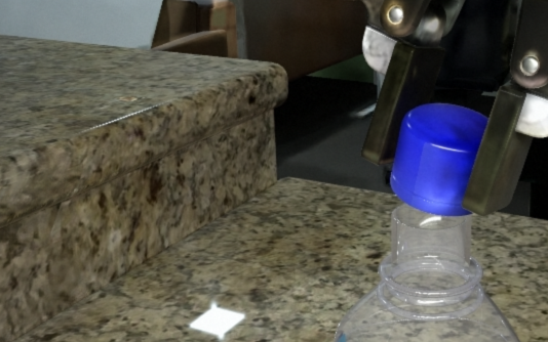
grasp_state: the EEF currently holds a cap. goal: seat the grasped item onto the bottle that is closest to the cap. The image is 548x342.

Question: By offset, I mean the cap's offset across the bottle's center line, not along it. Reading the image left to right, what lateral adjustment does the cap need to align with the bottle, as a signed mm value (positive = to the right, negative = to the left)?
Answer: -2.2 mm

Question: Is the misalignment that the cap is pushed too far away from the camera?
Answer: No

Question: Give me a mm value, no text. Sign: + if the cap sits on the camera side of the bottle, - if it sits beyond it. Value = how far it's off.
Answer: 1.5

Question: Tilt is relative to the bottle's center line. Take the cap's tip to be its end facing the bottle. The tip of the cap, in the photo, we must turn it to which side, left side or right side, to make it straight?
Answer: right

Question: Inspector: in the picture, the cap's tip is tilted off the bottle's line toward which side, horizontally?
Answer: Left

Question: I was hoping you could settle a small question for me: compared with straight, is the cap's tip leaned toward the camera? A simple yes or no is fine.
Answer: No

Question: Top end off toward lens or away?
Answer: toward
